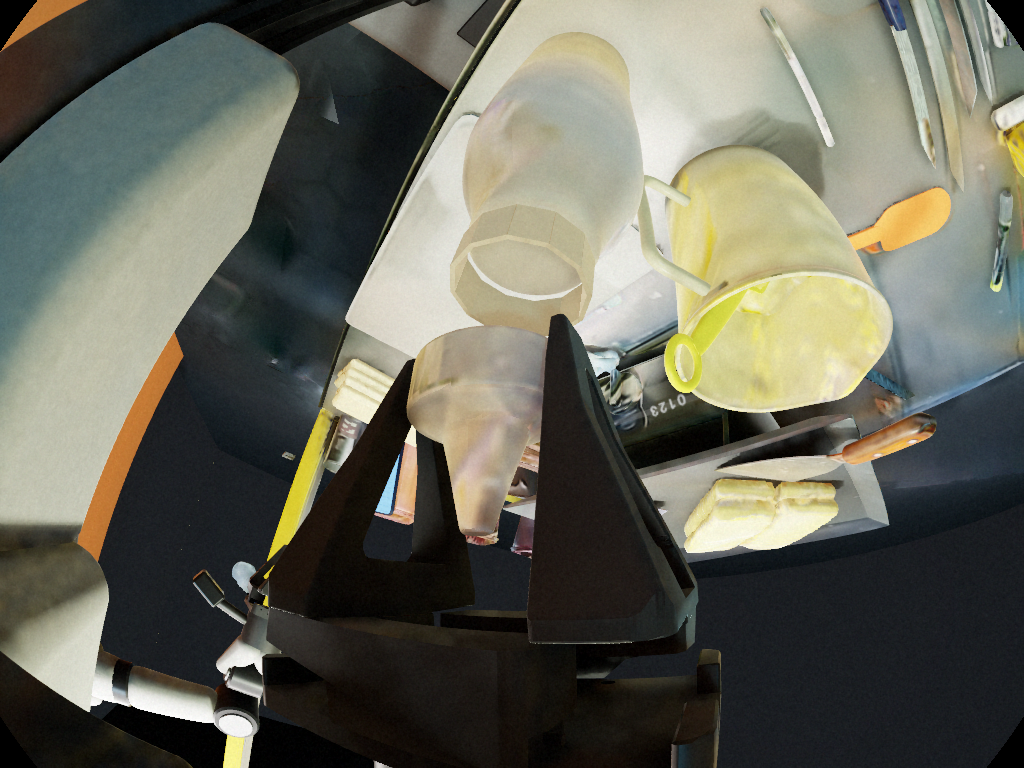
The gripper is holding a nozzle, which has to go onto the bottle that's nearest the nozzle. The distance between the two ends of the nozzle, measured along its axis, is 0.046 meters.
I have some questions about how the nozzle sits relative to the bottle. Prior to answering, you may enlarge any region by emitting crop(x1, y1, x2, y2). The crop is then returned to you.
crop(300, 140, 800, 640)
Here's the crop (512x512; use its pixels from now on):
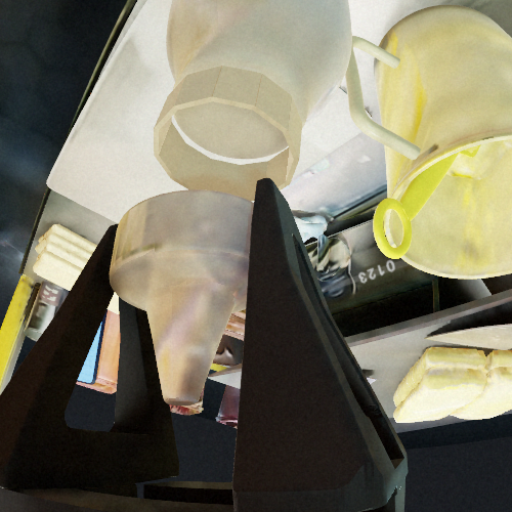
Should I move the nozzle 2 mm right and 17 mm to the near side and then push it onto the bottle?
Not yet. Tilt the nozzle's tail end 9.8° left, pivoting on its leading end. Then make that move, and slide it straight on.
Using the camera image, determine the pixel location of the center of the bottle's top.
[223, 156]
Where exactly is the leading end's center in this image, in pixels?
[196, 234]
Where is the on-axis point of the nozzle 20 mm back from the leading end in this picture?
[193, 301]
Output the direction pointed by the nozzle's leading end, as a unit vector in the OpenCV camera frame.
[0.01, -0.85, 0.52]
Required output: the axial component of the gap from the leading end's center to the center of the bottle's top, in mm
15
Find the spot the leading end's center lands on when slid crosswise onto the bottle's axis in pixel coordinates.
[212, 198]
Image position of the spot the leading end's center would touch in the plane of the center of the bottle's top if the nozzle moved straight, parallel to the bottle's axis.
[207, 194]
